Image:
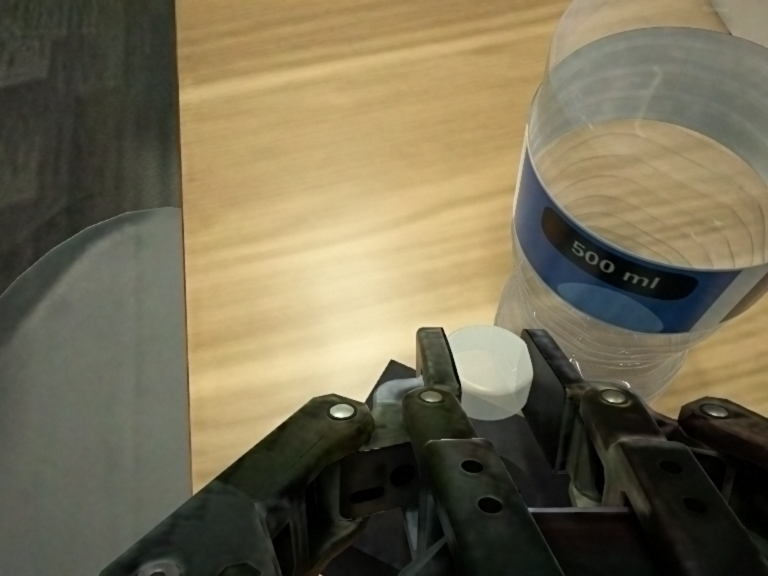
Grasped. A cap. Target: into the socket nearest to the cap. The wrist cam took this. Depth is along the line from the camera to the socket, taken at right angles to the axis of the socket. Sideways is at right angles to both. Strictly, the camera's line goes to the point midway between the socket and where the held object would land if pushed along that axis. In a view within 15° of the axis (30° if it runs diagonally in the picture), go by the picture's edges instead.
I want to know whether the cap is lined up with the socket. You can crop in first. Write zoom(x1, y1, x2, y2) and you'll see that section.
zoom(340, 266, 650, 576)
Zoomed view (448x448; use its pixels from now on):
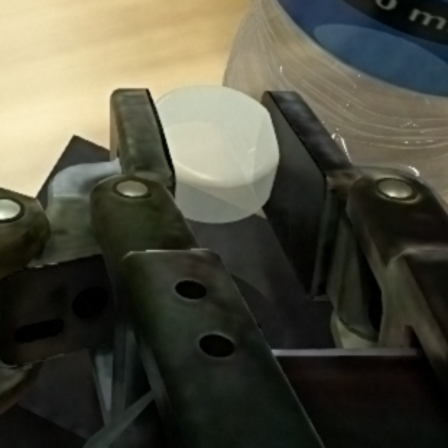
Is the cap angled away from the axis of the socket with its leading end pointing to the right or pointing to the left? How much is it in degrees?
8° right
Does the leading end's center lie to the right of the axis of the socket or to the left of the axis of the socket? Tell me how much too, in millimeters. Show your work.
Leading end at x=205, y=169, socket at x=224, y=317
Gap along the axis ≈ 33.9 mm
Pushed straight in, it lands at x=151, y=289
Its miss has a component of 78.3 px to the left
Scale that way ≈ 4.96 px/mm
Offset = 78.3 / 4.96 = 15.8 mm
Final answer: 15.8 mm left
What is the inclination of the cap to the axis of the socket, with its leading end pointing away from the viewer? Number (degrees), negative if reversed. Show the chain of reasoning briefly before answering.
Leading end at x=205, y=169
10 mm back along its center line: x=212, y=132
If it were straight, that would be at x=224, y=129
The difference has a component of 6.6 px toward the viewer
At about 3.01 px/mm, that's 6.6 / 3.01 = 2.2 mm
Its tail end leans asin(2.2 / 10) = 13° that way, so its leading end points away from the viewer
Final answer: 13
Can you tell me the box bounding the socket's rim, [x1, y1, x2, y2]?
[164, 268, 285, 372]
